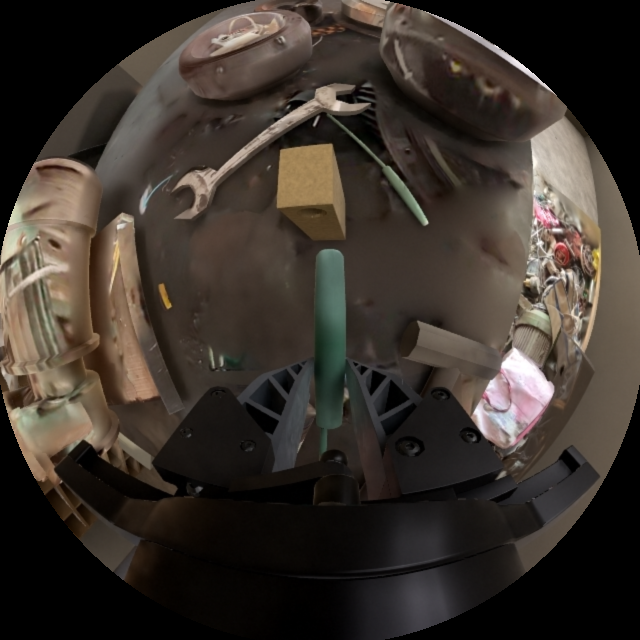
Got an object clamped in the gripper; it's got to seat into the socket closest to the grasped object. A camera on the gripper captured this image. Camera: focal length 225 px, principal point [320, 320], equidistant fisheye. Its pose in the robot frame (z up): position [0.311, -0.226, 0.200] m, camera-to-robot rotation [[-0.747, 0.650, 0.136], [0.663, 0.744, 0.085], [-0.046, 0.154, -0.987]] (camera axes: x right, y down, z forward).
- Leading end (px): [329, 250]
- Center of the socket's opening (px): [311, 213]
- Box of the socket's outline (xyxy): [296, 208, 327, 217]
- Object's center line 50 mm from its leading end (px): [329, 347]
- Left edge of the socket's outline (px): [296, 213]
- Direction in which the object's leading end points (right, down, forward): [0.01, -1.00, -0.02]
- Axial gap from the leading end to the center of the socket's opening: 22.0 mm
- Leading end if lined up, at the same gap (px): [311, 251]
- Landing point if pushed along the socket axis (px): [329, 210]
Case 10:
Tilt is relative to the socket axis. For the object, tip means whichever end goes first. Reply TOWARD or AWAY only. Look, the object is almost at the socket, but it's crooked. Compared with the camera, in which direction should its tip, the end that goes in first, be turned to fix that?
TOWARD
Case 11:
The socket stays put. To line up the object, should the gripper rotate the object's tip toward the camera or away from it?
Rotate the tip 8° toward the camera.
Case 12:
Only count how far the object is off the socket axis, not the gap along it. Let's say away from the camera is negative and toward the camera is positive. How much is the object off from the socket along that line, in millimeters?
+5.2 mm
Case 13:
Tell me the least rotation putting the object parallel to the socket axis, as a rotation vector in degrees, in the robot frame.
[-6, 5, 0]
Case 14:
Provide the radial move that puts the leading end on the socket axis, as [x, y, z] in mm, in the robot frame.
[7.4, -6.6, -4.7]
